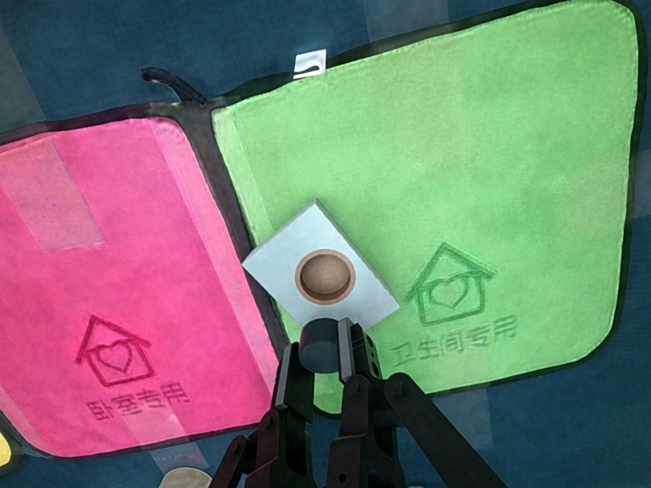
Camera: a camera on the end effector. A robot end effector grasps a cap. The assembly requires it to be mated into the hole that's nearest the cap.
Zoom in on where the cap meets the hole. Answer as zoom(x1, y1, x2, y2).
zoom(270, 220, 420, 370)
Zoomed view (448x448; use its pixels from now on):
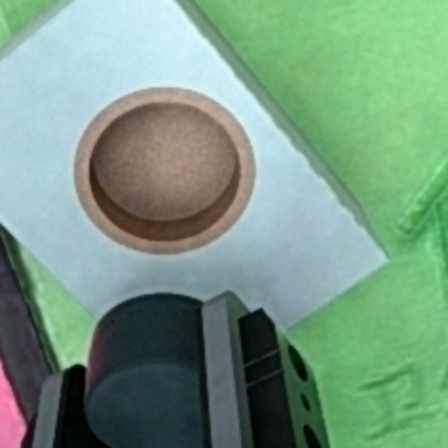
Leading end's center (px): [163, 341]
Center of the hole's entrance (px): [164, 173]
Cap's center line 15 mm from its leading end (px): [162, 405]
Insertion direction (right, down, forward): [-0.01, -0.29, 0.96]
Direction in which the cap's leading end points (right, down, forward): [0.01, -0.51, 0.86]
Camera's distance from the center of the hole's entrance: 18.7 cm
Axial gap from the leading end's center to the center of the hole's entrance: 30 mm
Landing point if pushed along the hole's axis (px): [162, 264]
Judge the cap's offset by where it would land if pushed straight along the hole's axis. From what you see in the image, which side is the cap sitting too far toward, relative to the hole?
The left
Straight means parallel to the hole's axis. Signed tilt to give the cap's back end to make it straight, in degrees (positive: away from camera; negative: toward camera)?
-14°
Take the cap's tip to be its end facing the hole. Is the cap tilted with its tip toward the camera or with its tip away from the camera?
It's tilted 14° with its tip toward the camera.
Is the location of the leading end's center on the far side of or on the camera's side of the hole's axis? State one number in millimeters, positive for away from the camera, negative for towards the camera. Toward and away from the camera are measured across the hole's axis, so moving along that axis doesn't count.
+24
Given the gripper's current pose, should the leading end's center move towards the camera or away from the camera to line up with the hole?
Towards
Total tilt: 14°
